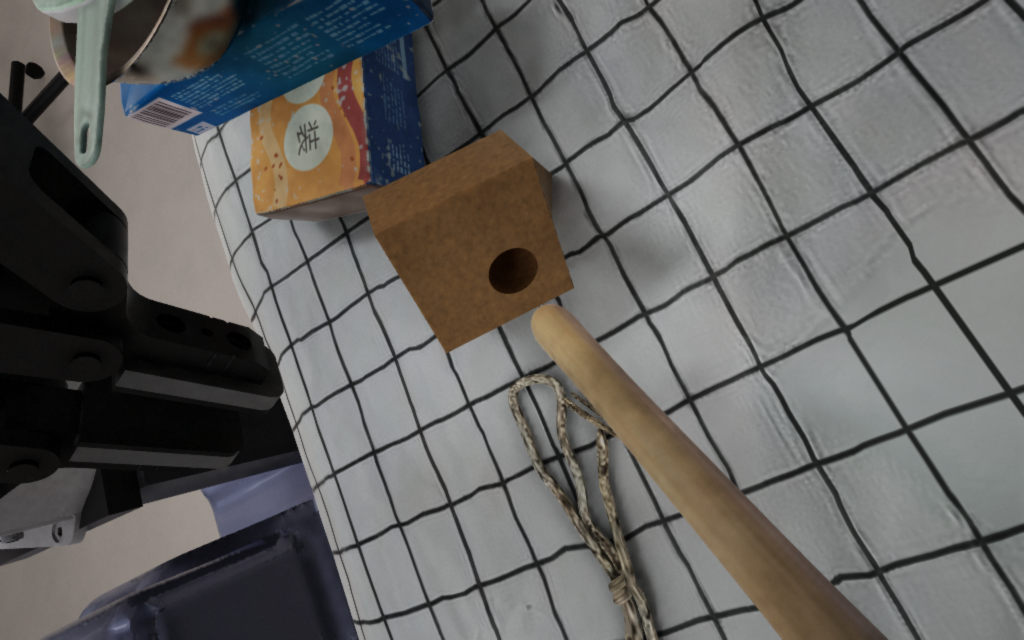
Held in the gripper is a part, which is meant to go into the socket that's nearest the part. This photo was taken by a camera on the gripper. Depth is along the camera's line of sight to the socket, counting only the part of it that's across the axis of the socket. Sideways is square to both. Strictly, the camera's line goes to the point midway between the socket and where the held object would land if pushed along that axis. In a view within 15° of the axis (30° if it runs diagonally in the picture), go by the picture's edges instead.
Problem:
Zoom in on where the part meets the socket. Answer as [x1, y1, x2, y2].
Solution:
[420, 130, 690, 400]
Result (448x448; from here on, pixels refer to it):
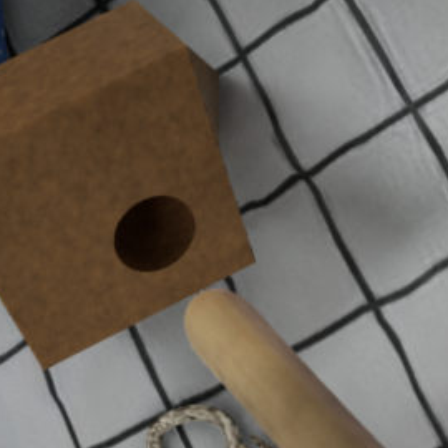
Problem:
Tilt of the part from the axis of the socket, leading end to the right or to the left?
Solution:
Left
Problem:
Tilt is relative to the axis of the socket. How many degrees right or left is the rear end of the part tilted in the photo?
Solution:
5° right.
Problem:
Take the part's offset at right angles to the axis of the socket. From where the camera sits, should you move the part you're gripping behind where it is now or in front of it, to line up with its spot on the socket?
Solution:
In front
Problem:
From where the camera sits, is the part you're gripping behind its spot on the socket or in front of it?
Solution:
Behind
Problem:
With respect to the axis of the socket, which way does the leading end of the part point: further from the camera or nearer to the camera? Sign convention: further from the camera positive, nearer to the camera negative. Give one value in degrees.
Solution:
1
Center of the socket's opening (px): (155, 234)
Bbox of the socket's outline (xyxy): [113, 195, 195, 271]
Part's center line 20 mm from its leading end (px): (246, 354)
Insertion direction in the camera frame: [-0.33, -0.56, 0.76]
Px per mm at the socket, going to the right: 3.7
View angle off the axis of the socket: 36 deg
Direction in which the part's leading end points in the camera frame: [-0.39, -0.50, 0.77]
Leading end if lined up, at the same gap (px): (197, 295)
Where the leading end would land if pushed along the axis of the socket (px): (164, 248)
